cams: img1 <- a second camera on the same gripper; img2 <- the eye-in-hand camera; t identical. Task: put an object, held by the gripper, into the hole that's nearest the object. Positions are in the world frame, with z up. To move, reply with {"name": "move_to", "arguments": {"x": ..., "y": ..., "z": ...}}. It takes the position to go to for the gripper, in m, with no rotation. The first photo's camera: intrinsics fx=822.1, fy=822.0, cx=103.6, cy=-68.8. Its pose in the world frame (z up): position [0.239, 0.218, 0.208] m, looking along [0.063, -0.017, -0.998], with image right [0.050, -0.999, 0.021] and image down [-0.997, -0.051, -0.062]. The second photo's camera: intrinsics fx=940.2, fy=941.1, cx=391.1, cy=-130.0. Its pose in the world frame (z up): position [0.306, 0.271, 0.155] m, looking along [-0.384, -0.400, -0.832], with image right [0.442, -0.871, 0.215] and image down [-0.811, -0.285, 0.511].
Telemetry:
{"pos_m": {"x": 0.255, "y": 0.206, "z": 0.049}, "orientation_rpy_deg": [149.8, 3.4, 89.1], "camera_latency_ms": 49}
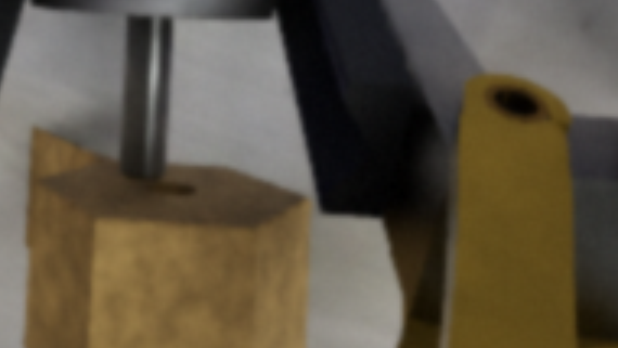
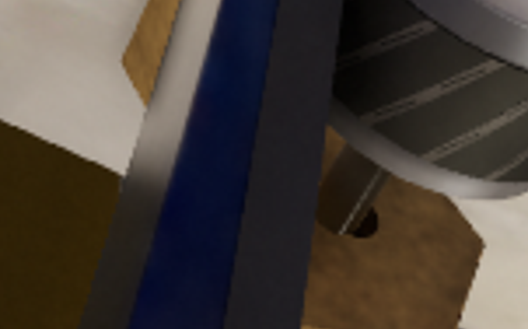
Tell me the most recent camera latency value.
49 ms
